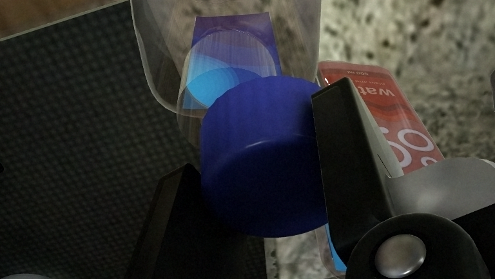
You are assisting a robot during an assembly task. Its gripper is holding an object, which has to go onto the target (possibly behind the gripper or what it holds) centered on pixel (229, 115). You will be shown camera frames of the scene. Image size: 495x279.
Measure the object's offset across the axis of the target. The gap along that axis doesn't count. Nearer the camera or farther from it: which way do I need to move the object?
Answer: Farther from it.
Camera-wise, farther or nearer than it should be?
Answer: Nearer
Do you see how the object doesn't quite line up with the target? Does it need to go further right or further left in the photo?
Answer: It needs to go further left.
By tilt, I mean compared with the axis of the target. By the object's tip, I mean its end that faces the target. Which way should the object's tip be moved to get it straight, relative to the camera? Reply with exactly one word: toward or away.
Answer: away
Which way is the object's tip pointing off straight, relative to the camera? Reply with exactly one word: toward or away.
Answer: toward
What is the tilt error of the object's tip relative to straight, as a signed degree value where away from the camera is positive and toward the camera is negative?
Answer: -8°
